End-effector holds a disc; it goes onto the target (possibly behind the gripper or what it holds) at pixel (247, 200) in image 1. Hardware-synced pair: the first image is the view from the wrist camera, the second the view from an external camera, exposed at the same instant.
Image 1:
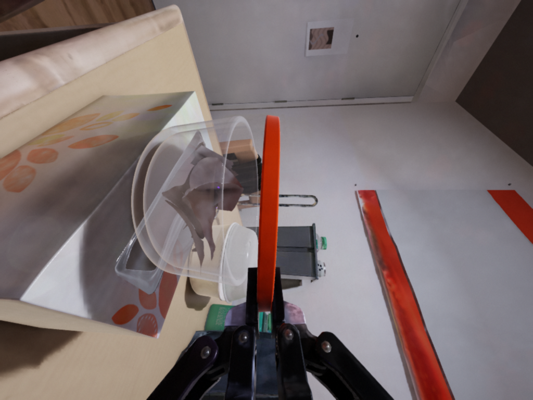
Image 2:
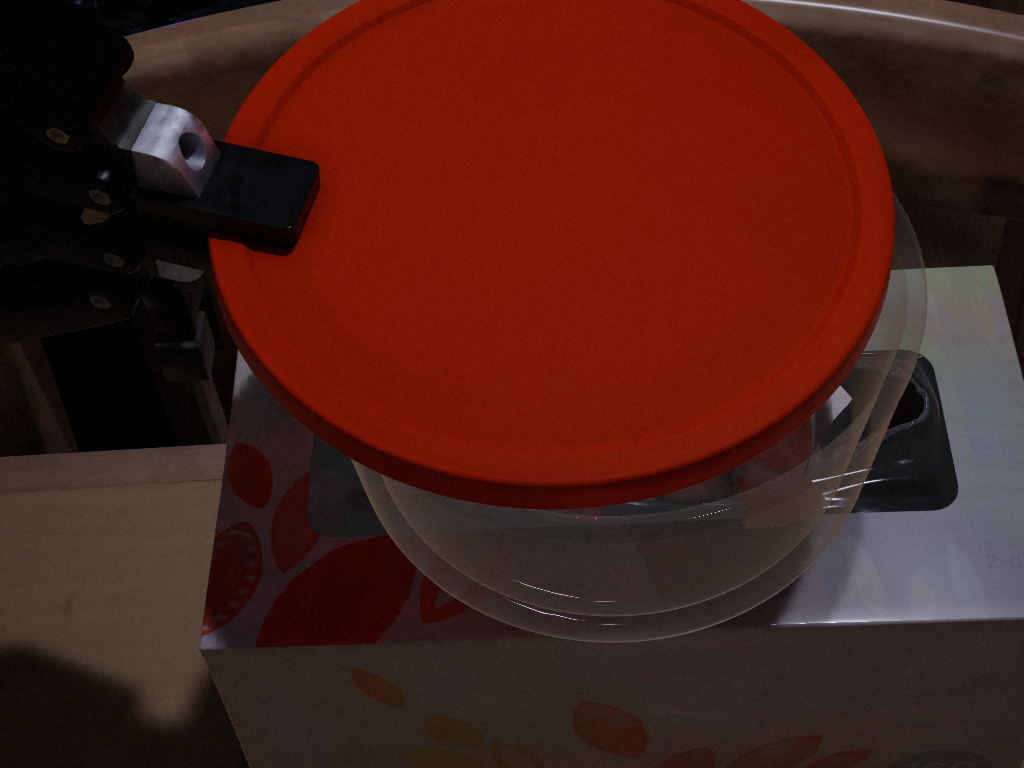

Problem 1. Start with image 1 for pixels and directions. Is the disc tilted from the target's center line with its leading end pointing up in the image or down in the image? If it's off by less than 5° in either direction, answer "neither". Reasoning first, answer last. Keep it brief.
Leading end at (263, 210)
10 mm back along its center line: (274, 211)
If it were straight, that would be at (274, 211)
The difference has a component of 0.3 px down in the image
At about 1.11 px/mm, that's 0.3 / 1.11 = 0.3 mm
Its back end leans asin(0.3 / 10) = 2° that way, so its leading end points up in the image
Final answer: neither
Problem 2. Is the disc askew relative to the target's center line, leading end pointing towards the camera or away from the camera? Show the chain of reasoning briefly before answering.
If it were straight, the disc would be seen about 83° from end-on
It's seen about 89° from end-on
Its back end leans 89 - 83 = 6° away from the camera, so its leading end points towards the camera
Final answer: Towards
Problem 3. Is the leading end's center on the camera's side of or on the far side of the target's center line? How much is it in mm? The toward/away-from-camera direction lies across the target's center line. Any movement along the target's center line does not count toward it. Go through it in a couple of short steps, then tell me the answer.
Image 1: leading end at (263, 210), target at (247, 200)
Image 2: leading end at (549, 214), target at (608, 268)
Let g be the gap along the axis, d the offset away from image 1's camera, and s the offset downward in image 1
s ≈ 8.9 mm
In image 1 it looks 14.4 mm out along the axis: 0.98 g + 0.2 d = 14.4
In image 2 it looks 12.9 mm out along the axis: 0.68 g - 0.55 d - 0.49 s = 12.9
Solving: g = 16.8 mm, d = -10.6 mm
Final answer: 10.6 mm to the camera's side
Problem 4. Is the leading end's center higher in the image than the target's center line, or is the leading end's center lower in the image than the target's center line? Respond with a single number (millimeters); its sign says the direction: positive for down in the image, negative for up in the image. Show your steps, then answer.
Leading end at (263, 210), target at (247, 200)
Gap along the axis ≈ 16.9 mm
Pushed straight on, it lands at (244, 210)
Its miss has a component of 9.5 px down in the image
Scale that way ≈ 1.07 px/mm
Offset = 9.5 / 1.07 = 8.9 mm
Final answer: 8.9
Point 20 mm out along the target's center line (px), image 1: (267, 201)
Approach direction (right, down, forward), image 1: [-0.99, -0.02, 0.10]
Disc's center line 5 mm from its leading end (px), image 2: (549, 200)
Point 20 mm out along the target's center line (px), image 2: (608, 210)
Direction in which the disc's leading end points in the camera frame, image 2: [0.01, 0.55, 0.83]
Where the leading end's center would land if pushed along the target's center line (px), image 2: (552, 263)
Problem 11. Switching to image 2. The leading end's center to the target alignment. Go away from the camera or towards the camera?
Towards
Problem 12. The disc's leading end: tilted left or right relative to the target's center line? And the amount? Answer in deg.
2° left
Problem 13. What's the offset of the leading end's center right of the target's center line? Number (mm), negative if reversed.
-13.7
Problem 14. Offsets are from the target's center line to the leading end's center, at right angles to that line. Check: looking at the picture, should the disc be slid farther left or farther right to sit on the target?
Farther right
